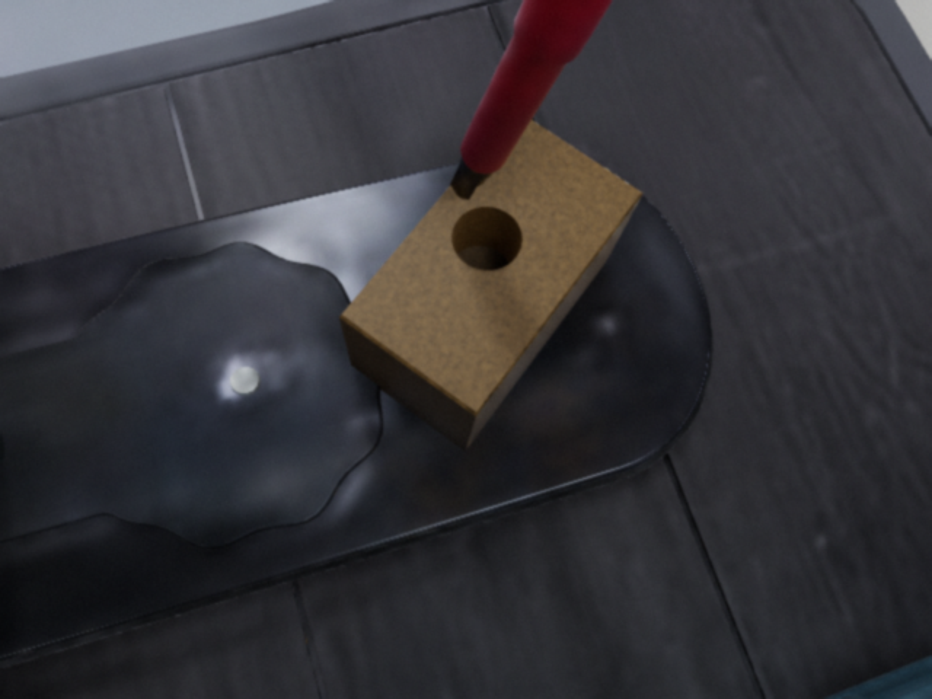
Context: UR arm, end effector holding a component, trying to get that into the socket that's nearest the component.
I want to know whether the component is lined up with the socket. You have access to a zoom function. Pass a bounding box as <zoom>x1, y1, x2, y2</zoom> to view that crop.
<zoom>270, 60, 520, 310</zoom>
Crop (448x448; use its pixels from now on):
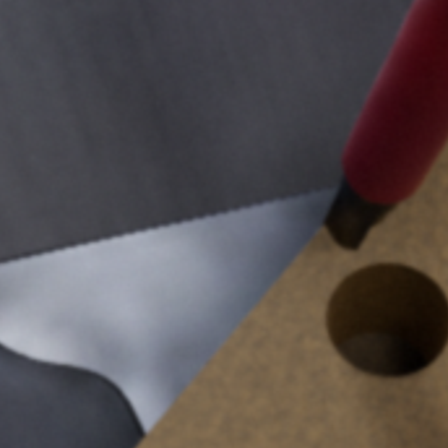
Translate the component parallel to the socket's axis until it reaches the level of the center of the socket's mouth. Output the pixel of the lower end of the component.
[339, 266]
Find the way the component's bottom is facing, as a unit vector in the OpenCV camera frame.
[-0.24, 0.26, 0.94]
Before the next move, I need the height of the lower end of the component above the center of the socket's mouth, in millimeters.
5.0
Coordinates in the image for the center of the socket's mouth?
[389, 319]
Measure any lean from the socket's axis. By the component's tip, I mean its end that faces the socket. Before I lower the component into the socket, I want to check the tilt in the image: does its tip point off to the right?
No
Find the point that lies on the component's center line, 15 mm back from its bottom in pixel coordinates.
[382, 168]
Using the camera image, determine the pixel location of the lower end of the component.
[342, 242]
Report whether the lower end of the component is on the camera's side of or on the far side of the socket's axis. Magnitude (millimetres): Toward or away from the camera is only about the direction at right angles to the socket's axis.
5.0 mm to the far side
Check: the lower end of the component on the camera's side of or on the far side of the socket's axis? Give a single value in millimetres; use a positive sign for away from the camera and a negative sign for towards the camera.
+5.0
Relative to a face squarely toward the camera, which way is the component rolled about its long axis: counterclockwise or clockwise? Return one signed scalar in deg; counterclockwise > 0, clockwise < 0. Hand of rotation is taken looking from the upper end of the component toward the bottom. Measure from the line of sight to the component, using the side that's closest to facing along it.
-11
